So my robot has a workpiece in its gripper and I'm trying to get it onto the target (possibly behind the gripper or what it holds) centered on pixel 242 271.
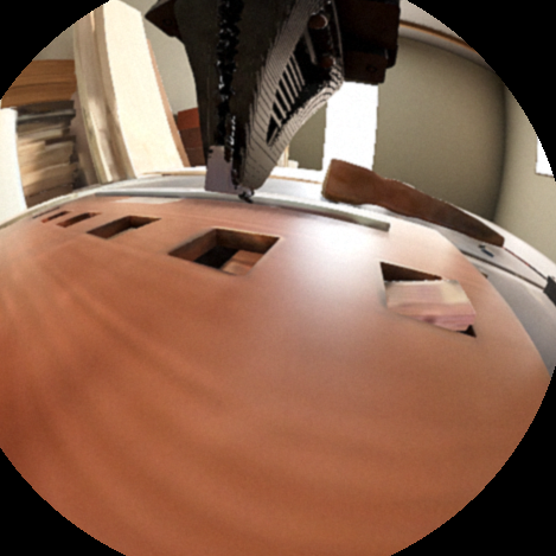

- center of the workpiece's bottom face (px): (230, 194)
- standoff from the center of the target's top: 30 mm
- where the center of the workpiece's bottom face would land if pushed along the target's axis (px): (231, 280)

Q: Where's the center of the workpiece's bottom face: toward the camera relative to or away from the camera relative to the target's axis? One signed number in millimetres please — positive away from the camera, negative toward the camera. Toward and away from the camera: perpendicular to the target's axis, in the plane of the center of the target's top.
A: -7

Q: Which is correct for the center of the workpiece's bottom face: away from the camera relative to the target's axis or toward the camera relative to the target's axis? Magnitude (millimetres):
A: toward, 7 mm

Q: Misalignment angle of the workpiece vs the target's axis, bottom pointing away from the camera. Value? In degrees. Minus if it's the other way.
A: -10

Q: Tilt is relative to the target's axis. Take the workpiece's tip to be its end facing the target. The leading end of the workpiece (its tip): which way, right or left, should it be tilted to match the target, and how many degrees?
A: Right, 6°

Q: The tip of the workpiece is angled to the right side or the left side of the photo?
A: It is angled to the left side.
